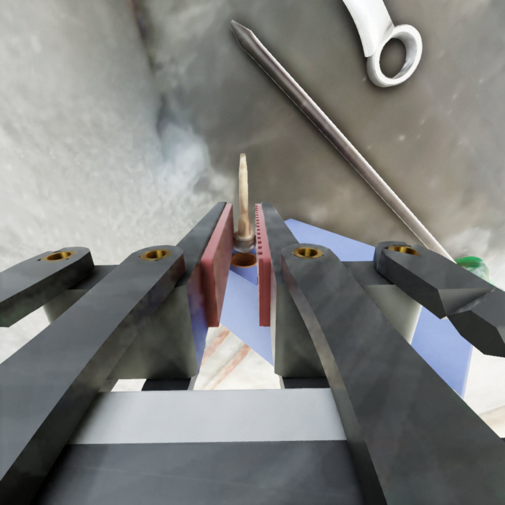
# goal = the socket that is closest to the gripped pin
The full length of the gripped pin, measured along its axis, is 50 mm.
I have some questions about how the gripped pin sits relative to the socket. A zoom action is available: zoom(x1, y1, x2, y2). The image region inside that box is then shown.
zoom(180, 160, 320, 300)
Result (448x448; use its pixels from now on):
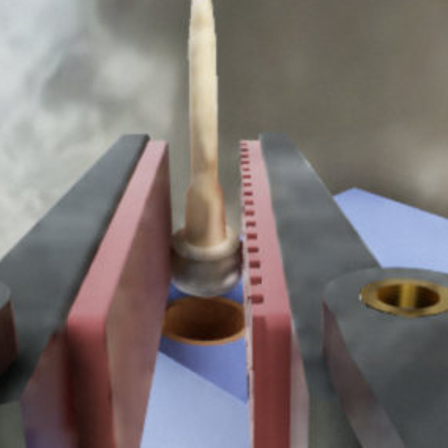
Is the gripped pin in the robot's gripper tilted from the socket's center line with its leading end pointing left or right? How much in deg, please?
1.6° right
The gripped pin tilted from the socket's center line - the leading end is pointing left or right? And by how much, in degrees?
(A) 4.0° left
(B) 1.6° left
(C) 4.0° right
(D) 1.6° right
D
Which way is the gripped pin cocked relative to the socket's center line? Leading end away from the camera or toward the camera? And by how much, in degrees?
11.2° away
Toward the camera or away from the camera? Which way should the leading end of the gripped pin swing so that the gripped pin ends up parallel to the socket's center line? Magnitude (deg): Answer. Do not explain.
11.2° toward
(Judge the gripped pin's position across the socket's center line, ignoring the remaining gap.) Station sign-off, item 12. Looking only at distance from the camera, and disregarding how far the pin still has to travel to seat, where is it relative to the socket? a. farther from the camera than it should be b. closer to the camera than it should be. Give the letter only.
a
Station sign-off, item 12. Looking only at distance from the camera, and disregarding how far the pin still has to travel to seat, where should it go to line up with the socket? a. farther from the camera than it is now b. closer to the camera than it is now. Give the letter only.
b
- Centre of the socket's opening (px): (204, 319)
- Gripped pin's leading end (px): (206, 284)
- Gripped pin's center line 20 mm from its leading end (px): (204, 182)
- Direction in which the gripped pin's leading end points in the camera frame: [-0.01, 0.76, 0.65]
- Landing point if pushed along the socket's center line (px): (206, 304)
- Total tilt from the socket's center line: 11.3°
